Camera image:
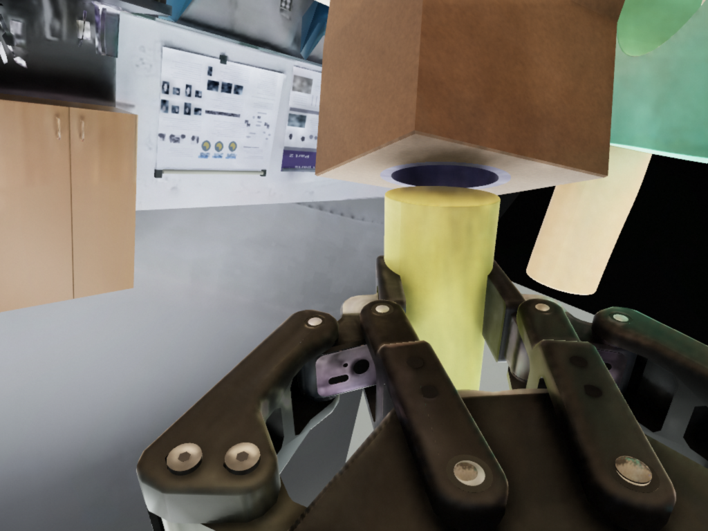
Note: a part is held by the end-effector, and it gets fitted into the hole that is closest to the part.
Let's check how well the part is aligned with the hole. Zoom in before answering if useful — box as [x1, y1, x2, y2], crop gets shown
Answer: [300, 50, 650, 400]
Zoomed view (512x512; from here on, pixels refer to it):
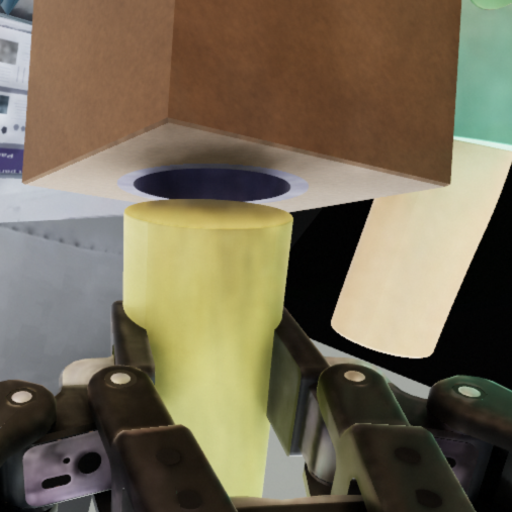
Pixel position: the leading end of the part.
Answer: (206,211)
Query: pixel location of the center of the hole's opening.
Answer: (210,187)
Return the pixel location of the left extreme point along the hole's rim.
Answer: (132,185)
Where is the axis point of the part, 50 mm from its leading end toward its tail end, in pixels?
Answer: (192,407)
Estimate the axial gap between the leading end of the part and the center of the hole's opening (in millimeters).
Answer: 10.7 mm
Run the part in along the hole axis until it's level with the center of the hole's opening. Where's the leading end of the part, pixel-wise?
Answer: (209,165)
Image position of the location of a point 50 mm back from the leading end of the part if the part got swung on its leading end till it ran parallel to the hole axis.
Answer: (192,429)
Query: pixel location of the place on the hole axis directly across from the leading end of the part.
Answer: (207,227)
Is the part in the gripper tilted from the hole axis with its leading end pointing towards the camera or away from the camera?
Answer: Towards
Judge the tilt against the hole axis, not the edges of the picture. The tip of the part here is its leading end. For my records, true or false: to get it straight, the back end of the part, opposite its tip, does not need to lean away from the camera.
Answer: True
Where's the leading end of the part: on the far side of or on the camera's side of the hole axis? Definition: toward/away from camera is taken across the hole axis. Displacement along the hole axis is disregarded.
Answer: Camera's side
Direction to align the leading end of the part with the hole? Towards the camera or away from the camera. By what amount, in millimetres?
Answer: Away, 23.7 mm
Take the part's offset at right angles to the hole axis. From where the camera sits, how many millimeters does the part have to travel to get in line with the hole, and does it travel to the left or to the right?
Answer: 0.6 mm, to the right
